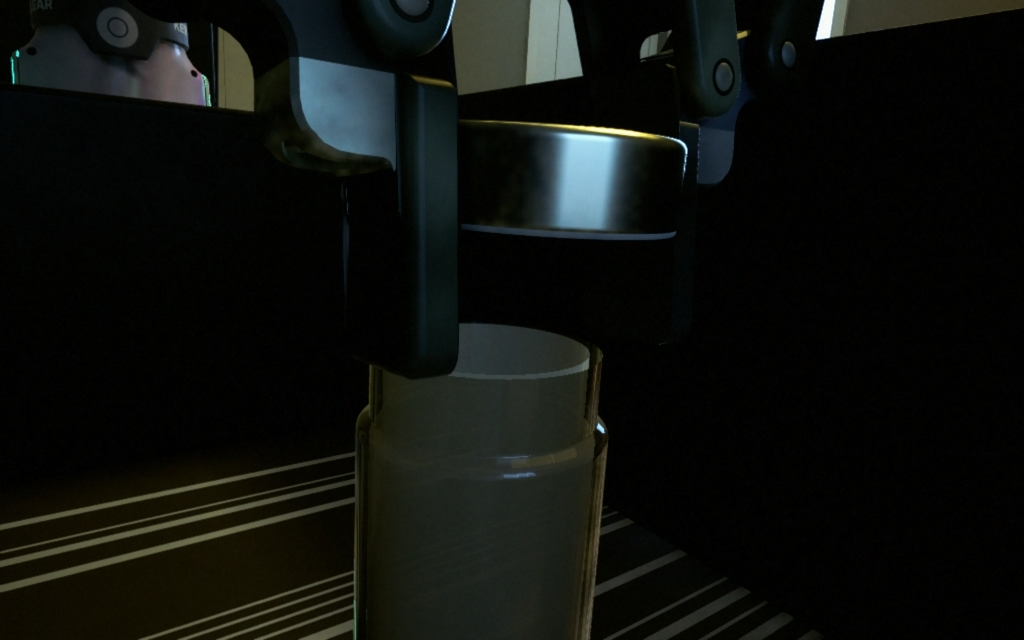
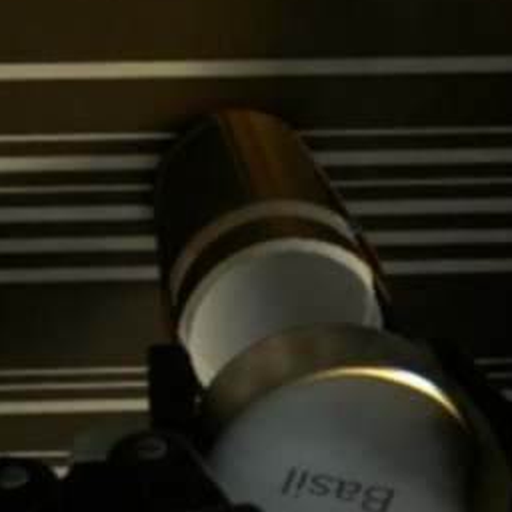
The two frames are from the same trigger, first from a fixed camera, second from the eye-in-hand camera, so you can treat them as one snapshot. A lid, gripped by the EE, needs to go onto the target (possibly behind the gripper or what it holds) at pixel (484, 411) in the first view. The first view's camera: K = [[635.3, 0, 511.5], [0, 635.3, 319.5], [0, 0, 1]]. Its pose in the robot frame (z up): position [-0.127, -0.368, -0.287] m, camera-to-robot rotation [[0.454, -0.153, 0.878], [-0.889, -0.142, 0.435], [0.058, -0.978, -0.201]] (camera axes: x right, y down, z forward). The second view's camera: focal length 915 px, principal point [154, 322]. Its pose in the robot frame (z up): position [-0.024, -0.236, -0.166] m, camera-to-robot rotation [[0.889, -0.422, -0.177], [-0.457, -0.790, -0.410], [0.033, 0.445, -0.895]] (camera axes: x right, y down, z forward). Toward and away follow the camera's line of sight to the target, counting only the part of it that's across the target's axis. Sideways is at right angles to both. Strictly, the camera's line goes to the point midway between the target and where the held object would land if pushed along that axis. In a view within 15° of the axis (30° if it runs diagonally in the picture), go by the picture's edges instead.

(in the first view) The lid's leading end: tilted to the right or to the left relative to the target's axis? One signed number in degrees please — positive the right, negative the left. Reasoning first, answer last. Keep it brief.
Leading end at [533, 223]
10 mm back along its center line: [538, 159]
If it were straight, that would be at [538, 159]
The difference has a component of 0.6 px to the right
At about 6.42 px/mm, that's 0.6 / 6.42 = 0.1 mm
Its rear end leans asin(0.1 / 10) = 1° that way, so its leading end points to the left
Final answer: -1
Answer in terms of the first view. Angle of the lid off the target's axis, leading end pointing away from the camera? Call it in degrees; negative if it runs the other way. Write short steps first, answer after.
If it were straight, the lid would be seen about 87° from end-on
It's seen about 86° from end-on
Its rear end leans 87 - 86 = 1° nearer to the camera, so its leading end points further from the camera
Final answer: 1
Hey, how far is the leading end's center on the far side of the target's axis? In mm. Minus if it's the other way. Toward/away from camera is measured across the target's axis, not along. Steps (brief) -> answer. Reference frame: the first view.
The first view: leading end at [533, 223], target at [484, 411]
The second view: leading end at [320, 439], target at [276, 311]
Let g be the gap along the axis, d the offset away from the first view's camera, and s the offset to the right in the first view
s ≈ 6.5 mm
In the first view it looks 29.9 mm out along the axis: 0.94 g + 0.34 d - 0.01 s = 29.9
In the second view it looks 0.0 mm across the axis (right is positive): 0.84 d + 0.55 s = 0.0
Solving: g = 33.4 mm, d = -4.3 mm
Final answer: -4.3
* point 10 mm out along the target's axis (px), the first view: [486, 356]
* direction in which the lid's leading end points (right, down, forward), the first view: [-0.07, 0.97, 0.22]
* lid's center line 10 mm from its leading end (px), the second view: [332, 476]
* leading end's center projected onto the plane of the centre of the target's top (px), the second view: [287, 344]
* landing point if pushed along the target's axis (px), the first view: [521, 422]
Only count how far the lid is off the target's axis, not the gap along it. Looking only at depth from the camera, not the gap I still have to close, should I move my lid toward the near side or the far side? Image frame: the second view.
Toward the near side.
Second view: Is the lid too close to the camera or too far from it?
Too far
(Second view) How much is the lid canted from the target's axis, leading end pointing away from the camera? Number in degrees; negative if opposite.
-1
